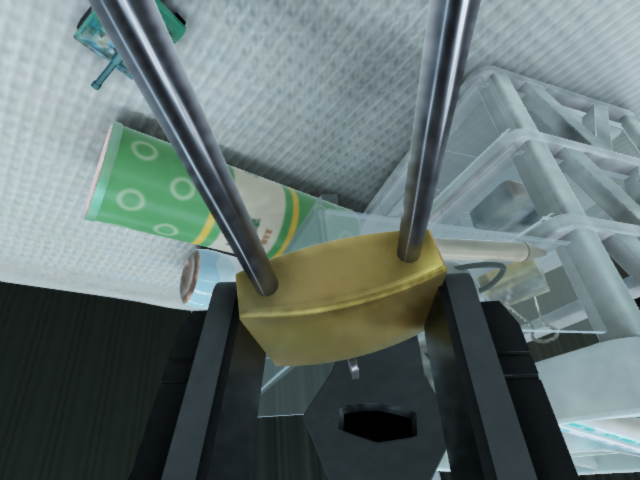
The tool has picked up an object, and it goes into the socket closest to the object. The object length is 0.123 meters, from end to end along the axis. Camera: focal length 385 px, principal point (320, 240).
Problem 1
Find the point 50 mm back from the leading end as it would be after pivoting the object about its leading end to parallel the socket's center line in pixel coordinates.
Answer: (332, 285)

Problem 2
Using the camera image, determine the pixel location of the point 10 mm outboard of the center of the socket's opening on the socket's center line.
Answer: (377, 420)

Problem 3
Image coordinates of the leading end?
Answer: (349, 355)

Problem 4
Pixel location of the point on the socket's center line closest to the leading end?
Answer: (376, 380)

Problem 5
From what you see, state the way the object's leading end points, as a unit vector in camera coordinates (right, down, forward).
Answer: [0.10, 0.53, 0.84]

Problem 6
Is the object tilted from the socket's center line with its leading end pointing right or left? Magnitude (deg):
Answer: Left, 1.5 degrees

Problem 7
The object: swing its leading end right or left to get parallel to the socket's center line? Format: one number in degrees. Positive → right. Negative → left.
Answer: +1.5

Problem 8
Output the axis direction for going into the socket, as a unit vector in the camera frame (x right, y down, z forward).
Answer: [0.13, 0.51, 0.85]

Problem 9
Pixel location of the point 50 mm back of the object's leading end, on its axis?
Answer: (339, 278)

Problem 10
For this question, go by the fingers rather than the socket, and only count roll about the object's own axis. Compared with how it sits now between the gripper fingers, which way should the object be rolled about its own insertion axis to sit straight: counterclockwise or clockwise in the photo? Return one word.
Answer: clockwise

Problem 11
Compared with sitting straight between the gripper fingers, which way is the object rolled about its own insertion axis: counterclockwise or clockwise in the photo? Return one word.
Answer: counterclockwise

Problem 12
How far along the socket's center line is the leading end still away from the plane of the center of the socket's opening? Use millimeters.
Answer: Can't tell exactly when looking along the axis: probably 104 to 128 mm. A look from the side would settle it.

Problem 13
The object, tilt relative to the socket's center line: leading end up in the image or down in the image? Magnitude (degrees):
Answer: Down, 1.5 degrees

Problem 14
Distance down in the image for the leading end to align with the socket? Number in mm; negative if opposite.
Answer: +7.3

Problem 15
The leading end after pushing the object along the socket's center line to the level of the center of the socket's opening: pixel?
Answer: (362, 407)

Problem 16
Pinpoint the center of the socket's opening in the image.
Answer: (377, 422)
